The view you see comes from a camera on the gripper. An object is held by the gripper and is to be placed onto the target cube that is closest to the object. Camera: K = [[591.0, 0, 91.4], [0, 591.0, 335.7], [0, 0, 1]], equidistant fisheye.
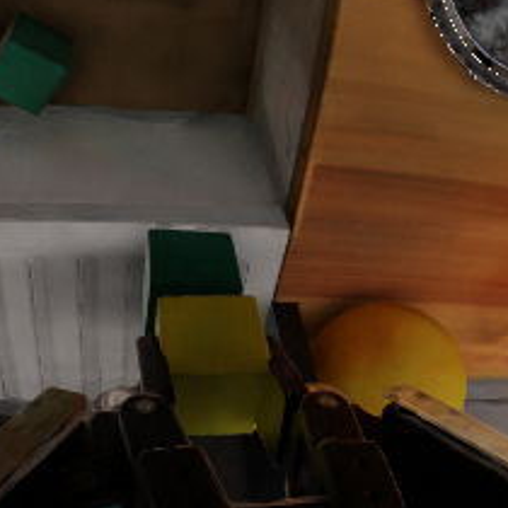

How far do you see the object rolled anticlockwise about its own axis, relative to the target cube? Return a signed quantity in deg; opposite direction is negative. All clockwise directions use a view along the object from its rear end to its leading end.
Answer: +2.9
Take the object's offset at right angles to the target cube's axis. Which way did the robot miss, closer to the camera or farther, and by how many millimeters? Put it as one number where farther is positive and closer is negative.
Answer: -6.5 mm
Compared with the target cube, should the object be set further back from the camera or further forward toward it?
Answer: Further back
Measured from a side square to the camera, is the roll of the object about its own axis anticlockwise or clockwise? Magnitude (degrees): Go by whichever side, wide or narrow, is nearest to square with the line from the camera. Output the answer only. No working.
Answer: 12.0 deg clockwise
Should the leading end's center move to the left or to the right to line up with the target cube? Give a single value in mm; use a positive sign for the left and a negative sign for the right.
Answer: +2.8
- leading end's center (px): (202, 329)
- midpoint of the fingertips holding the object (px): (205, 361)
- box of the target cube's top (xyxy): [143, 283, 245, 350]
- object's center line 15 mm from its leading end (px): (208, 367)
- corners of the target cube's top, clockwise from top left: (151, 283), (245, 288), (228, 350), (143, 347)
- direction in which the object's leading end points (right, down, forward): [0.01, -0.74, 0.67]
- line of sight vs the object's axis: 47.8 deg
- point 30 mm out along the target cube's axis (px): (199, 393)
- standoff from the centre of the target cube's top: 10.8 mm
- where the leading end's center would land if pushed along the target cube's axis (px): (199, 304)
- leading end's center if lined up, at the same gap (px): (194, 344)
